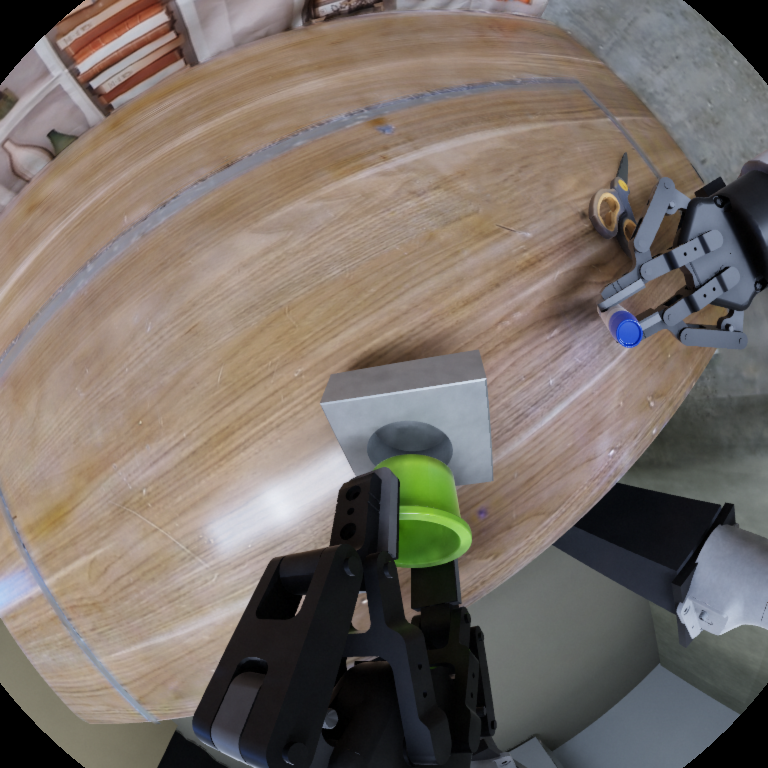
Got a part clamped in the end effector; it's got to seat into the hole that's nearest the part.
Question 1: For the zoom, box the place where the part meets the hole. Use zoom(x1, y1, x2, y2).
zoom(340, 350, 560, 570)
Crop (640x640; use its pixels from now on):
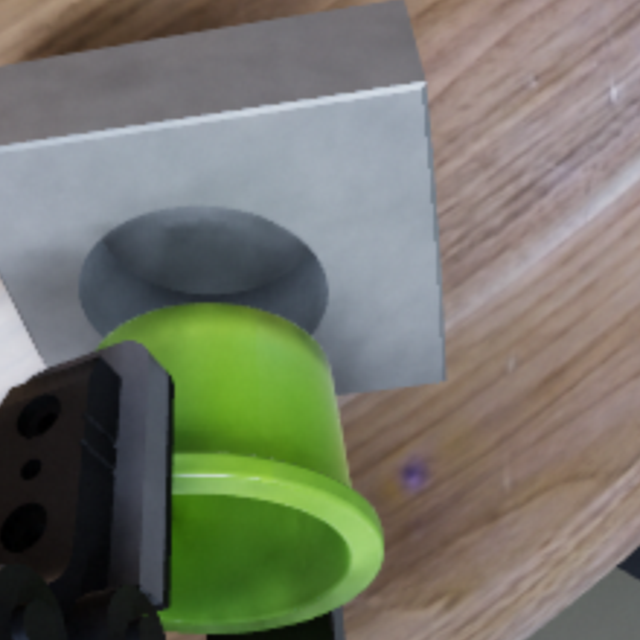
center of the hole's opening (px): (202, 298)
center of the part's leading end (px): (210, 381)
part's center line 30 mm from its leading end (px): (204, 539)
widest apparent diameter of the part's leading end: 243 px
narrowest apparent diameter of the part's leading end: 147 px
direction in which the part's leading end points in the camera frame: [0.08, -0.58, 0.81]
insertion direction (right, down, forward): [0.10, -0.59, 0.80]
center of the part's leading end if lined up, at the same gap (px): (198, 370)
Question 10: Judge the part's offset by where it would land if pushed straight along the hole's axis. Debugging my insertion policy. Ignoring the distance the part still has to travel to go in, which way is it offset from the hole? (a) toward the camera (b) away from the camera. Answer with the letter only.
b
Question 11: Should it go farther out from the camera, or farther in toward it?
Farther in toward the camera, 2.8 mm.
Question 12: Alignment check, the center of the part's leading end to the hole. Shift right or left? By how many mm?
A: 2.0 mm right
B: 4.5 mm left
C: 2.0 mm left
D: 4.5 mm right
C
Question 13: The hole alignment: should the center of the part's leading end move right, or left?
left
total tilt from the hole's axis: 1°
